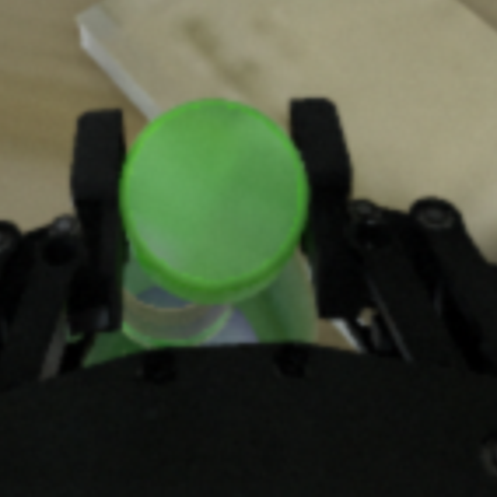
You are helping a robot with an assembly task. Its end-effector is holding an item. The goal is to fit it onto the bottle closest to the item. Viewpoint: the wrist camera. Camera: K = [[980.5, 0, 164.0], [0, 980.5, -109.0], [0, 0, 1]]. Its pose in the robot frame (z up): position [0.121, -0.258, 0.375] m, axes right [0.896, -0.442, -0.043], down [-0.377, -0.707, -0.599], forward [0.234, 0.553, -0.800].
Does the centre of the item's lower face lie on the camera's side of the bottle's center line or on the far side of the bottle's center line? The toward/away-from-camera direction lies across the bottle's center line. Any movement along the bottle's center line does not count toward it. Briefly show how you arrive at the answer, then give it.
Leading end at [212, 209], bottle at [169, 244]
Gap along the axis ≈ 11.2 mm
Pushed straight on, it lands at [212, 230]
Its miss has a component of 10.6 px away from the camera
Scale that way ≈ 5.66 px/mm
Offset = 10.6 / 5.66 = 1.9 mm
Answer: Far side
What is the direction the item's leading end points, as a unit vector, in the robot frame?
[0.07, 0.13, -0.99]
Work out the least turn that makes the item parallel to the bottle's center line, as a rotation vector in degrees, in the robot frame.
[-7, 4, 0]
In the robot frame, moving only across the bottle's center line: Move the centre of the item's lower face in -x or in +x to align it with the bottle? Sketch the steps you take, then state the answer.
Move right ≈ -7.8 mm, along [0.92, -0.40, 0.00]
Move away from the camera ≈ -1.9 mm, along [0.40, 0.92, 0.00]
x: -7.8 × 0.92 + -1.9 × 0.4 = -7.9 mm
Answer: -x
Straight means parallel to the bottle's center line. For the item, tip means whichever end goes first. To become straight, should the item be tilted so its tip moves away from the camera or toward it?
It should be tilted so its tip moves toward the camera.
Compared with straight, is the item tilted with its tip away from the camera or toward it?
It's tilted with its tip away from the camera.
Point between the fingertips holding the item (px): [208, 157]
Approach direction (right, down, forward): [0.04, 0.60, 0.80]
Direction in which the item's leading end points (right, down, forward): [0.05, 0.47, 0.88]
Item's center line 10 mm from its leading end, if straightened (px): [211, 188]
